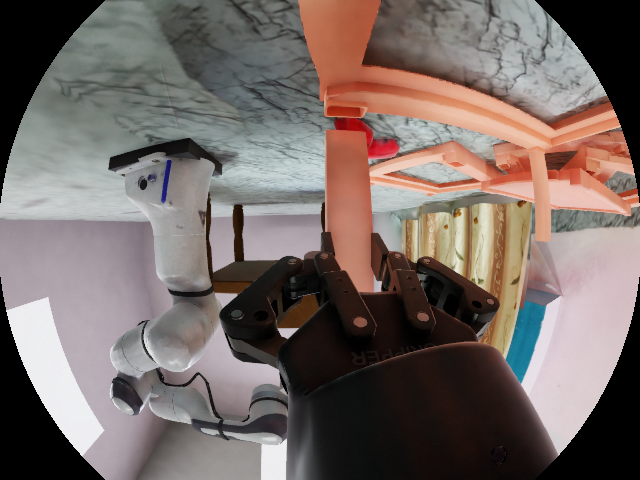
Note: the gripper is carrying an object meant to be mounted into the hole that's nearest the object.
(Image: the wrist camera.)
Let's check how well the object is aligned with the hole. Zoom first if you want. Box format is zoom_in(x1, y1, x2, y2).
zoom_in(220, 50, 500, 330)
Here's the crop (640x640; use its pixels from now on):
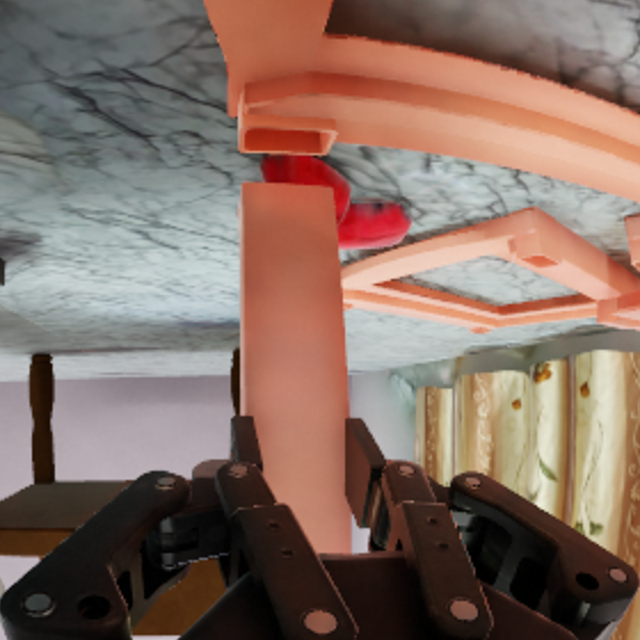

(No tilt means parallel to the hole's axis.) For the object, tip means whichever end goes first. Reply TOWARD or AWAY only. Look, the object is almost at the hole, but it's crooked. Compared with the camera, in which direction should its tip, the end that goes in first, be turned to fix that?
TOWARD

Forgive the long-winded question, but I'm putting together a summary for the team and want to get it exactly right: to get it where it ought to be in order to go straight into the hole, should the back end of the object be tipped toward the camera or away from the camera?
Away

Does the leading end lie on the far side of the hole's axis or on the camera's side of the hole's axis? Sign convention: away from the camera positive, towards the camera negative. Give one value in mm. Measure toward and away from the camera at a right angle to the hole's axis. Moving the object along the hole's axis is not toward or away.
-7.3

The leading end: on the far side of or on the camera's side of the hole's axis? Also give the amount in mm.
camera's side, 7.3 mm

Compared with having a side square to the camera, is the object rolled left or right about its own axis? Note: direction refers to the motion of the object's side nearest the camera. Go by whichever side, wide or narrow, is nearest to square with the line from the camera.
right

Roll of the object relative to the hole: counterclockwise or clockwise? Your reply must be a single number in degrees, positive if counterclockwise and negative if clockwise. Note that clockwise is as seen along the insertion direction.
-1

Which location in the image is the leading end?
(284, 197)

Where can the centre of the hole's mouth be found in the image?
(286, 141)

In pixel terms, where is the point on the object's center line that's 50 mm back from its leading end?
(290, 311)

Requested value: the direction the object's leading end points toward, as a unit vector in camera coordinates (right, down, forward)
[0.00, -0.99, 0.12]

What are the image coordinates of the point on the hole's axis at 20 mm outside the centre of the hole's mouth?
(289, 180)

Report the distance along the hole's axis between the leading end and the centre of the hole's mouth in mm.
31.0 mm

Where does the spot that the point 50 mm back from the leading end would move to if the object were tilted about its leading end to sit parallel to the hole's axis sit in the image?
(289, 317)

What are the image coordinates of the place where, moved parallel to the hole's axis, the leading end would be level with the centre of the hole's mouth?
(281, 133)

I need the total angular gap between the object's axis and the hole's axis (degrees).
10°
